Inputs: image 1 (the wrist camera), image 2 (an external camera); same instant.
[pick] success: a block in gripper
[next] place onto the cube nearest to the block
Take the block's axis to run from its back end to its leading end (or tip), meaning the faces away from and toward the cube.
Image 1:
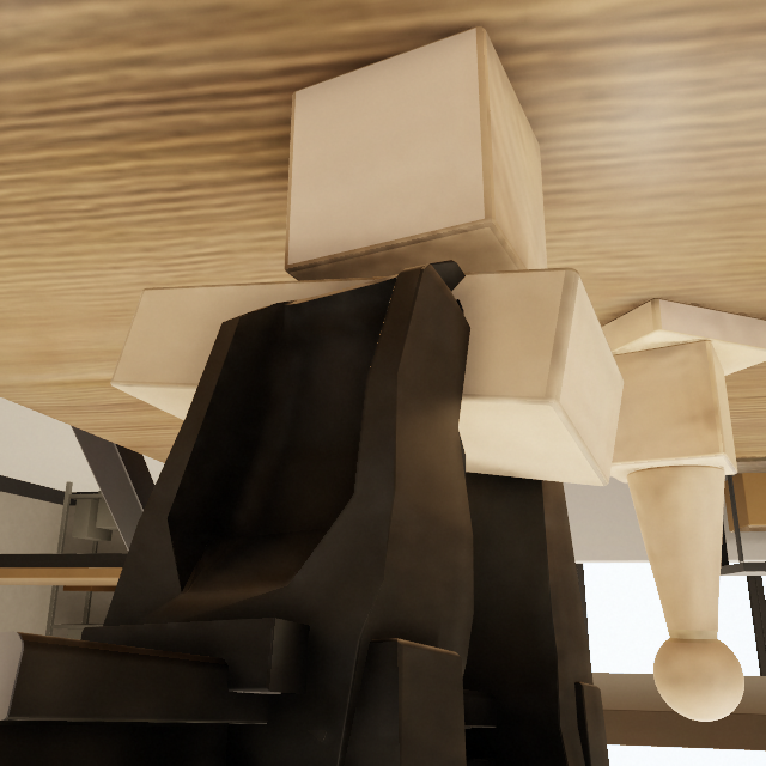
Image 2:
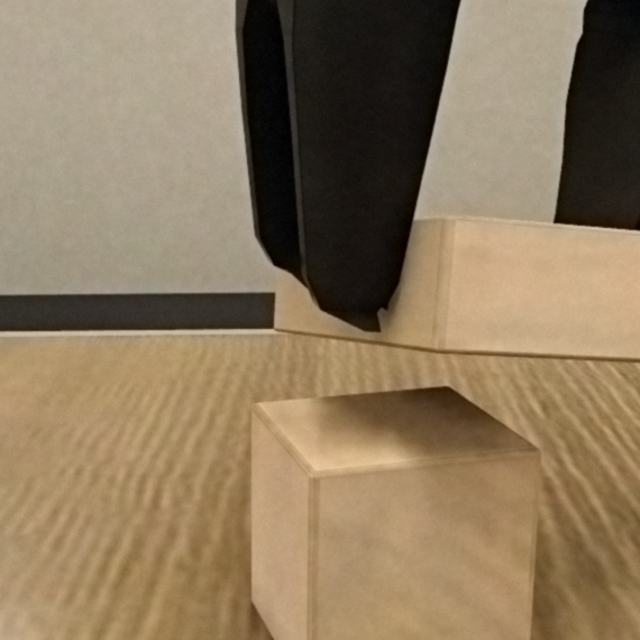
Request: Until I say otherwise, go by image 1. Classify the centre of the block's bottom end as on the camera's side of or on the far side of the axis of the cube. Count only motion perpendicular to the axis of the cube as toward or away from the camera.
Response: camera's side

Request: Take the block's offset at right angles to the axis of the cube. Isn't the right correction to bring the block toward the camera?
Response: No

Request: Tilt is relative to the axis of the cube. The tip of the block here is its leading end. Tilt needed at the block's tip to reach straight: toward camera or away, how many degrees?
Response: Toward, 2°

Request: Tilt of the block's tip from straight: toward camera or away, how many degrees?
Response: Away, 2°

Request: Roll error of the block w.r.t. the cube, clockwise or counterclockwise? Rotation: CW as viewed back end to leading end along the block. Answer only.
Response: counterclockwise

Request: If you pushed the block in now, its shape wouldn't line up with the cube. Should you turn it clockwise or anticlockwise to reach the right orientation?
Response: Turn it clockwise.

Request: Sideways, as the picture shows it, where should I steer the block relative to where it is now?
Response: Further right

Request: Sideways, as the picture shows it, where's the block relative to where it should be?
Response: Too far left

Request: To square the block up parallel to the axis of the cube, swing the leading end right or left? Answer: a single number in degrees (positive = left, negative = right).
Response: 13
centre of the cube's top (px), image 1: (423, 292)
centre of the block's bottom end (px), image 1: (375, 332)
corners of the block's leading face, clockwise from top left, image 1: (140, 287), (576, 265), (630, 381), (262, 369)
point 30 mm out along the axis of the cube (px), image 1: (426, 499)
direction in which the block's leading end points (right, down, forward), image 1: [0.22, -0.92, 0.32]
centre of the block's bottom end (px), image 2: (443, 345)
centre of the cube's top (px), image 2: (388, 423)
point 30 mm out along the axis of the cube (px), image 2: (390, 182)
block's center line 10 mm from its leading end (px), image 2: (449, 266)
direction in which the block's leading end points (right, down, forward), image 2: [-0.06, 0.99, 0.15]
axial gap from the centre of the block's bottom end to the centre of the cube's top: 0.87 cm
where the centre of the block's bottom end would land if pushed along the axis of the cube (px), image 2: (442, 410)
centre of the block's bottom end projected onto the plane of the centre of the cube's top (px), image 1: (376, 272)
